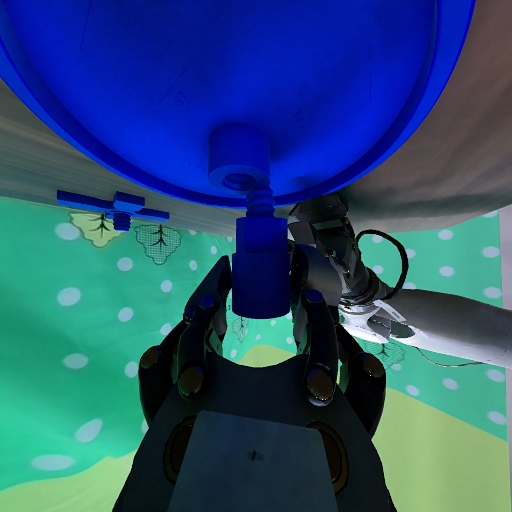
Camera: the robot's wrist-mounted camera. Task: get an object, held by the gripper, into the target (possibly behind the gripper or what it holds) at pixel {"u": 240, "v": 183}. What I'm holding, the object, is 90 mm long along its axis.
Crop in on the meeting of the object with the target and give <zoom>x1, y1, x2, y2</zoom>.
<zoom>150, 160, 300, 310</zoom>
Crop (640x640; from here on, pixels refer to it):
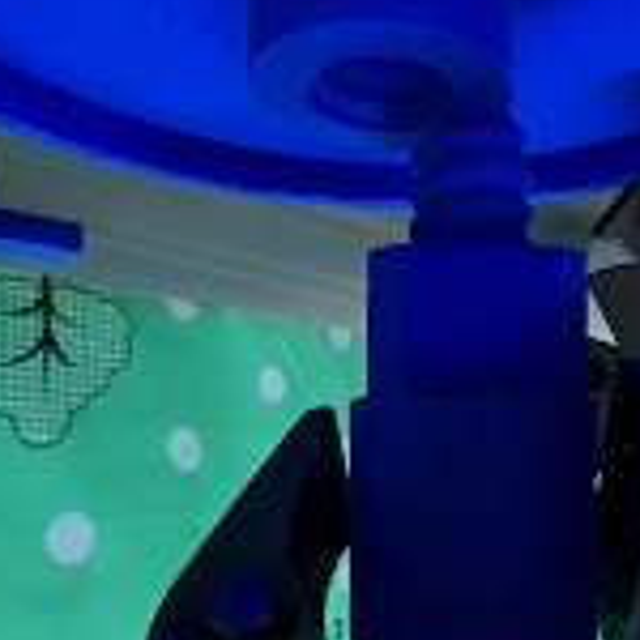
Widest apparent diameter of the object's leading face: 99 px
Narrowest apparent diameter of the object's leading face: 43 px
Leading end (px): (469, 123)
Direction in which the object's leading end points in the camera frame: [0.00, -1.00, 0.02]
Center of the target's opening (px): (384, 99)
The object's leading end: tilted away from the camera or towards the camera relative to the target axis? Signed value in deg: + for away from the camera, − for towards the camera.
-0.6
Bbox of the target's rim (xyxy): [306, 58, 461, 132]
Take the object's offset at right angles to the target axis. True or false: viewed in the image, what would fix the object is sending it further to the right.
False
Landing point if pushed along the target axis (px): (469, 120)
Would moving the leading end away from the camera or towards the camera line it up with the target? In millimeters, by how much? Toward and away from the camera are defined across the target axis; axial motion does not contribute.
7.1 mm towards
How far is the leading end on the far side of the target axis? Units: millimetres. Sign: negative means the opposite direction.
7.1
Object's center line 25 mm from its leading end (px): (470, 263)
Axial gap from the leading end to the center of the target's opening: 0.7 mm
